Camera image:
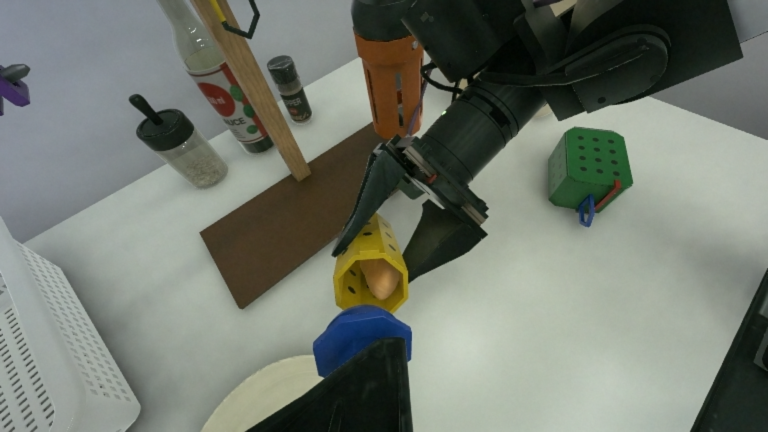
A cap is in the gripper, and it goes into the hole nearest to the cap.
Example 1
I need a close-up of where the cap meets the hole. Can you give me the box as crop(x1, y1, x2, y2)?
crop(310, 200, 490, 380)
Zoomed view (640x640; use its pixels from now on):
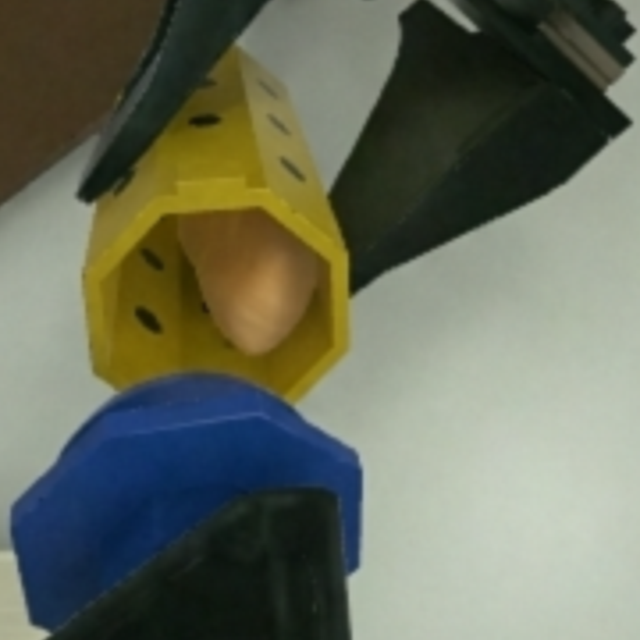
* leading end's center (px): [184, 459]
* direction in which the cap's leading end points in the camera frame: [-0.17, -0.43, 0.89]
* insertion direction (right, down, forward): [-0.09, -0.27, 0.96]
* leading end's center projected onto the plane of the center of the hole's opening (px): [183, 352]

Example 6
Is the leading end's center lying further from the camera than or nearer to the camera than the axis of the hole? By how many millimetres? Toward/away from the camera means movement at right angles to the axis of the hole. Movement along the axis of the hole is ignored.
further, 6.8 mm

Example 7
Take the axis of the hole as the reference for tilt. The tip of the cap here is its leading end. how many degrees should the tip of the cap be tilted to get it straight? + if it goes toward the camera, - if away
-10°

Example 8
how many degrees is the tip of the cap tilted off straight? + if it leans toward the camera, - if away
+10°
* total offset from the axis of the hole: 9.4 mm
